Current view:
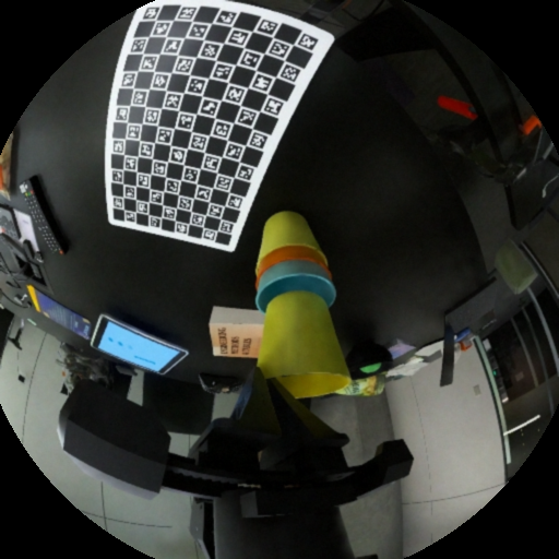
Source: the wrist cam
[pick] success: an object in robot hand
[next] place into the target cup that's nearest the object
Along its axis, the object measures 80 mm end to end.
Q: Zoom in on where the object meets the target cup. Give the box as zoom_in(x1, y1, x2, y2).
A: zoom_in(230, 230, 430, 430)
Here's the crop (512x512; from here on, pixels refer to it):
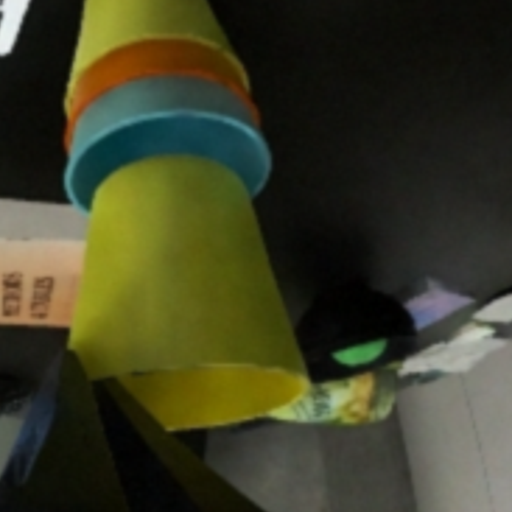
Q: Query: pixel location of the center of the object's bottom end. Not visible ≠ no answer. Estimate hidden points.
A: (170, 199)
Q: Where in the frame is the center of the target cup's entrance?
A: (169, 181)
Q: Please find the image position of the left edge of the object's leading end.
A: (97, 205)
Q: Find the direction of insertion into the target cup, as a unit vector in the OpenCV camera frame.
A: [-0.06, -0.76, 0.65]
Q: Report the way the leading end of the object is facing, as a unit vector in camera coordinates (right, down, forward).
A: [-0.01, -0.72, 0.69]
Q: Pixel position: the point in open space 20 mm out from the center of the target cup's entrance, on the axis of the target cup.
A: (175, 227)
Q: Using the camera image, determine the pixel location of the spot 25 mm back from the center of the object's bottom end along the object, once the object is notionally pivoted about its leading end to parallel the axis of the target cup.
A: (177, 256)
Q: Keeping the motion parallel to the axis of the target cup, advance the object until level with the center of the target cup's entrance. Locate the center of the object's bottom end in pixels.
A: (169, 192)
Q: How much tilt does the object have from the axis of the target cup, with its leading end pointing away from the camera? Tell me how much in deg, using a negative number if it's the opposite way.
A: +3
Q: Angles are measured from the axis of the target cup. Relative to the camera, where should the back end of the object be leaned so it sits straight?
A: Away from the camera
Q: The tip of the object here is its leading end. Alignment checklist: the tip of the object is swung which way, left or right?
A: right
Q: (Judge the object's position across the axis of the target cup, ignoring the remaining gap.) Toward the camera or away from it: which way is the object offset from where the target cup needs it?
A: Away
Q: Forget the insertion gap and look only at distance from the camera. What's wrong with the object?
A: Too far from the camera.
